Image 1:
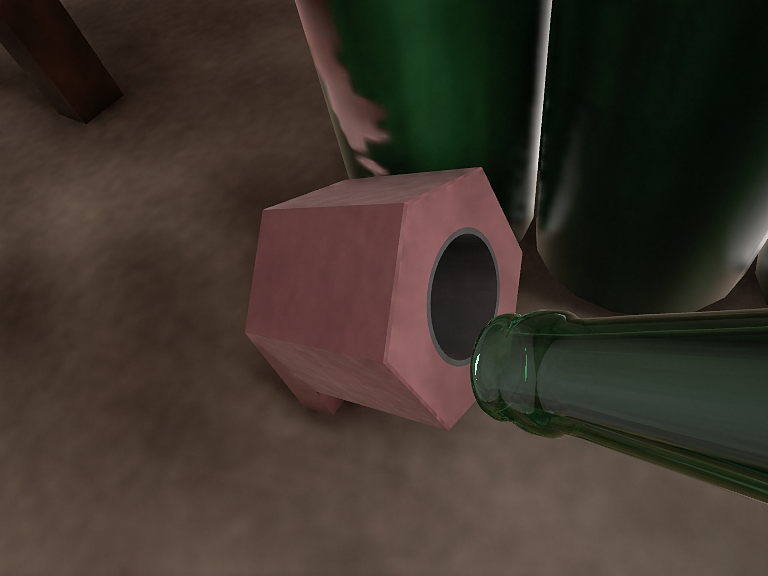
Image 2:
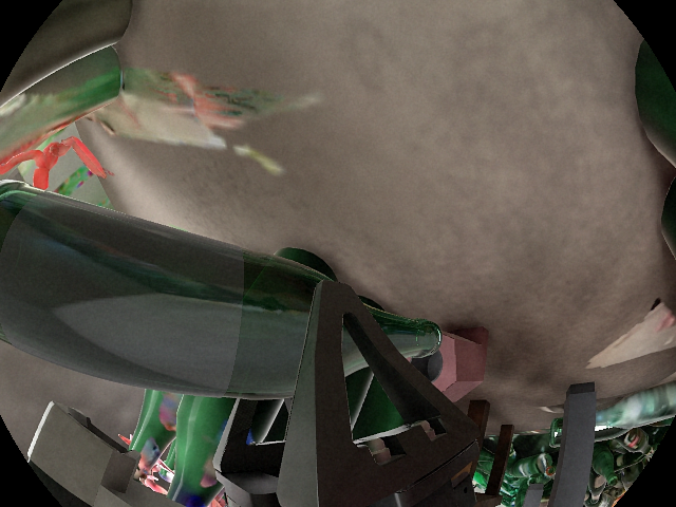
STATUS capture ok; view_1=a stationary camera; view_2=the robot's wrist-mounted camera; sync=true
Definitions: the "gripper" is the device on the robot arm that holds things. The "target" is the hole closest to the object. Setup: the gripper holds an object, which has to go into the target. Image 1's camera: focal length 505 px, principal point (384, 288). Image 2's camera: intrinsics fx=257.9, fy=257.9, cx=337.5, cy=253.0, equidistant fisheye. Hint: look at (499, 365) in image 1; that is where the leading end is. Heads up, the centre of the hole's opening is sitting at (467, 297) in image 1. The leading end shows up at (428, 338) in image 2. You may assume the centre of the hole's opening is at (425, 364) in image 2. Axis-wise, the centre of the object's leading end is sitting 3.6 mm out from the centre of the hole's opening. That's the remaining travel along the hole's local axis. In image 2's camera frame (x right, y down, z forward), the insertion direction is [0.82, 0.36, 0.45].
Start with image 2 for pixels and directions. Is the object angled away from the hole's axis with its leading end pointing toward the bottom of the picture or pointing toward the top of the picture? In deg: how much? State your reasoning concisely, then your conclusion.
Leading end at (428, 338)
50 mm back along its center line: (384, 337)
If it were straight, that would be at (382, 326)
The difference has a component of 10.2 px toward the bottom of the picture
At about 1.57 px/mm, that's 10.2 / 1.57 = 6.5 mm
Its rear end leans asin(6.5 / 50) = 7° that way, so its leading end points toward the top of the picture
Answer: up, 7 degrees
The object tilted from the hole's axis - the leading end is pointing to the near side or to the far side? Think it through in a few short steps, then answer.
Leading end at (428, 338)
50 mm back along its center line: (384, 337)
If it were straight, that would be at (382, 326)
The difference has a component of 3.9 px to the near side
At about 1.06 px/mm, that's 3.9 / 1.06 = 3.7 mm
Its rear end leans asin(3.7 / 50) = 4° that way, so its leading end points to the far side
Answer: far side
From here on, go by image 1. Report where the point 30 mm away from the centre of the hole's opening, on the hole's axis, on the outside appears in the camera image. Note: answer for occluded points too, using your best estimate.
(598, 309)
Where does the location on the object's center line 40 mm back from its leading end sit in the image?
(674, 390)
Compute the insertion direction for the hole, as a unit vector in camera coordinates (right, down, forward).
[-0.76, -0.07, 0.64]
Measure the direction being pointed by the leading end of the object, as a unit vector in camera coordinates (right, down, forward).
[-0.67, -0.01, 0.74]
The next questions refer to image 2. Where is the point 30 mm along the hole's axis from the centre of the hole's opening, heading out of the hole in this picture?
(399, 361)
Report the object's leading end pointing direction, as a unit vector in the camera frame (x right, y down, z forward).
[0.80, 0.24, 0.55]
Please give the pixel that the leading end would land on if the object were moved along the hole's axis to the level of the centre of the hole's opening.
(431, 338)
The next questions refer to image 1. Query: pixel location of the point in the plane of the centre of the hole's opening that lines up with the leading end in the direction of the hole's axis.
(486, 363)
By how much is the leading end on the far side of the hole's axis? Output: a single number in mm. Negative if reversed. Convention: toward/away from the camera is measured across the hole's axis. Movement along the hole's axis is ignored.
14.0
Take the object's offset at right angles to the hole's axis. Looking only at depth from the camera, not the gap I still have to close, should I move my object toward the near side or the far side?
Toward the near side.
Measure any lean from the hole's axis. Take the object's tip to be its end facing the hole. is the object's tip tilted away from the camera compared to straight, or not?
yes
